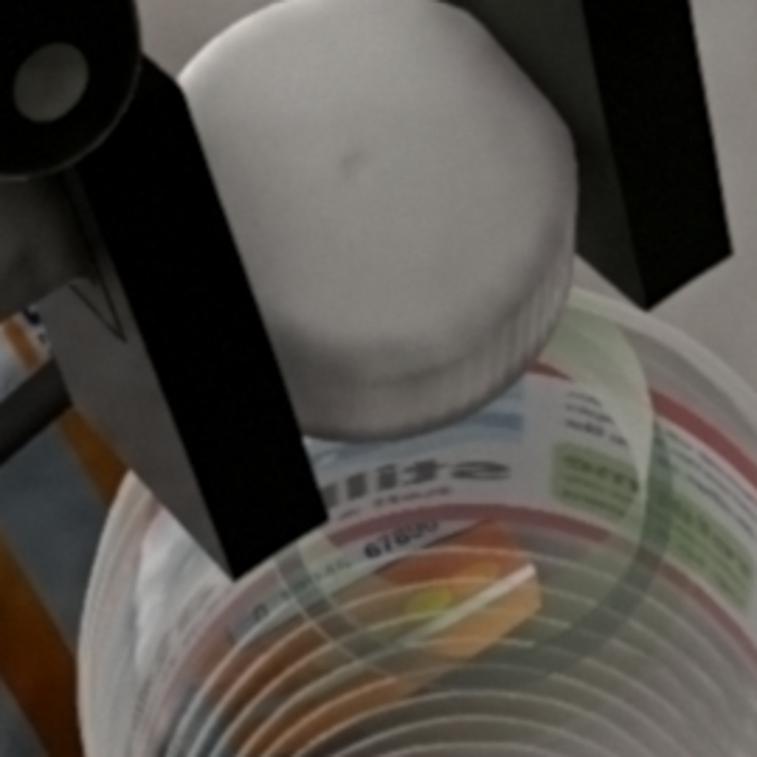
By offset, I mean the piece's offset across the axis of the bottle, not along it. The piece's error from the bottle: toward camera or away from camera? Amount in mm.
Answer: Away from camera, 10 mm.
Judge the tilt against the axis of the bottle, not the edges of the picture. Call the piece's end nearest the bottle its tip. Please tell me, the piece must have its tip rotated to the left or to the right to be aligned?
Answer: To the right.
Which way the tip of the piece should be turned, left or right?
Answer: It should be turned to the right.
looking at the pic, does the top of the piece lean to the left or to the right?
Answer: right
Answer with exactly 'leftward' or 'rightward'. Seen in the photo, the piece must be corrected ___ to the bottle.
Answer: rightward
